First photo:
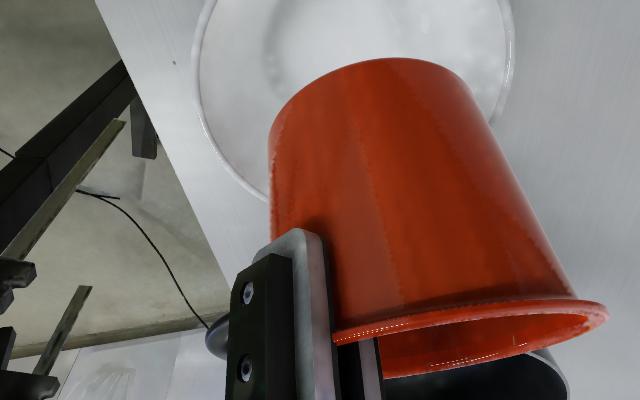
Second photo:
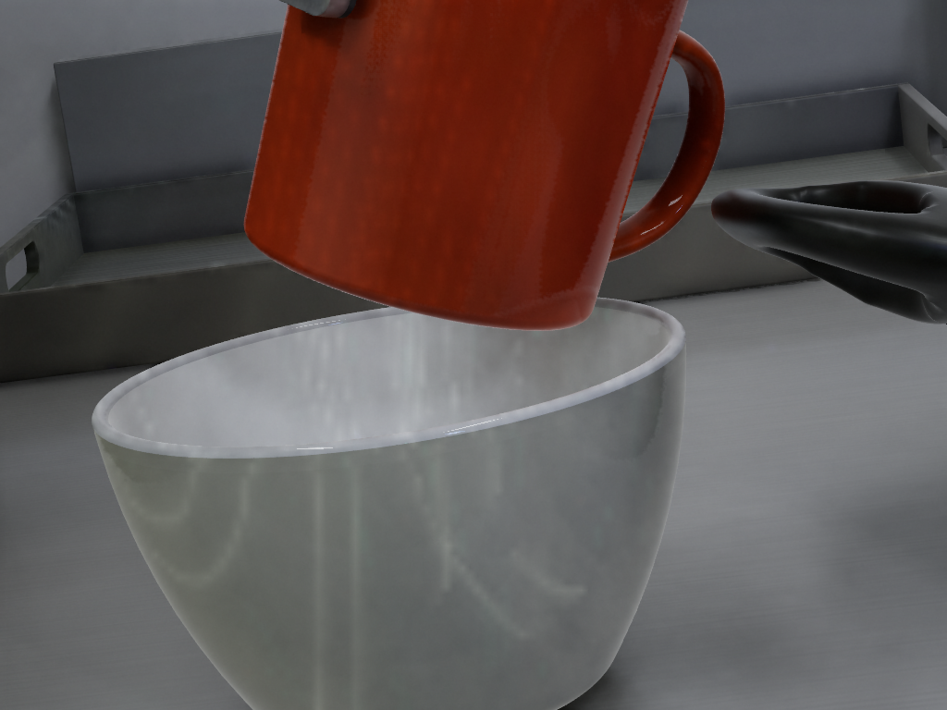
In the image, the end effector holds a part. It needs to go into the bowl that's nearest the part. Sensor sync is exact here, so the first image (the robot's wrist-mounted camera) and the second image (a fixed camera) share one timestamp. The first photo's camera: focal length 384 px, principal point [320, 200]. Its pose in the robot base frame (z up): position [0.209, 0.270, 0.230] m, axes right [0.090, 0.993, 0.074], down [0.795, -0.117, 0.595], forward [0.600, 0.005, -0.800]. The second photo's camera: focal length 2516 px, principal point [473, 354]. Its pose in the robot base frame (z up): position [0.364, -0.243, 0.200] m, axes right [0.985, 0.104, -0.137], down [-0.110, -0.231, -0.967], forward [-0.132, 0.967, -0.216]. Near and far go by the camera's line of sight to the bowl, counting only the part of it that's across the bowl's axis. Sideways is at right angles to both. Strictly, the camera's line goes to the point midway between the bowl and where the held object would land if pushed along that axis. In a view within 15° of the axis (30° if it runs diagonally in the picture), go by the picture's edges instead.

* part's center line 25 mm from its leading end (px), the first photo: [382, 193]
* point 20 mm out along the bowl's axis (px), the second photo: [374, 276]
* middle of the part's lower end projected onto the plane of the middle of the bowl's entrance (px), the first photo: [361, 118]
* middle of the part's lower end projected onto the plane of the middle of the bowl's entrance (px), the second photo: [428, 357]
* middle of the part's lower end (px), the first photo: [369, 138]
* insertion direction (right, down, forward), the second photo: [0.14, 0.97, 0.22]
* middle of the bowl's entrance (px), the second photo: [387, 364]
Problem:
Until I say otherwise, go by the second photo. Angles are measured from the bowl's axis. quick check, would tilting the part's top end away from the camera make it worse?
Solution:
no
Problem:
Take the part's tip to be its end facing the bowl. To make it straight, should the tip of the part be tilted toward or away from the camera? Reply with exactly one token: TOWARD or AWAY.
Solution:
TOWARD
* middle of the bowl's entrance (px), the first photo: [354, 99]
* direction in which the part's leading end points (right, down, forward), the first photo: [-0.12, -0.85, 0.52]
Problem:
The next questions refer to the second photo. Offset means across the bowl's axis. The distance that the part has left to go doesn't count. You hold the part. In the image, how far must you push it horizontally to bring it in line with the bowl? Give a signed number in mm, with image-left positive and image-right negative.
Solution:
+9 mm
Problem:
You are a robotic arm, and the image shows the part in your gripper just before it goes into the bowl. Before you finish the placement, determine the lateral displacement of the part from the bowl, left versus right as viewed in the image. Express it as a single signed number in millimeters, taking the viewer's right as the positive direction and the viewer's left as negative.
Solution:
+9 mm
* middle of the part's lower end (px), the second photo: [416, 276]
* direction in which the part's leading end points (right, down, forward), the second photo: [-0.24, 0.94, 0.23]
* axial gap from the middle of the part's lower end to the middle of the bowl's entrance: 18 mm
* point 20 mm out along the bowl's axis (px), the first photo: [362, 120]
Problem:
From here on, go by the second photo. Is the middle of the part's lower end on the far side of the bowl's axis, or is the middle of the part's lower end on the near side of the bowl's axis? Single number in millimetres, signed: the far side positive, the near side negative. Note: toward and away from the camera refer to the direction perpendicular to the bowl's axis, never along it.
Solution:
+1
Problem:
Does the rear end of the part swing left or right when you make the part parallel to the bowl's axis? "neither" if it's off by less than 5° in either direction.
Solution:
left
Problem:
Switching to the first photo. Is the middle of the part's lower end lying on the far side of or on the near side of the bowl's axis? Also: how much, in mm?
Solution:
9 mm to the far side
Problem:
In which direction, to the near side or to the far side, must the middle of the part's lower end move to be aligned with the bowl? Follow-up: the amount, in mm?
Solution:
9 mm to the near side
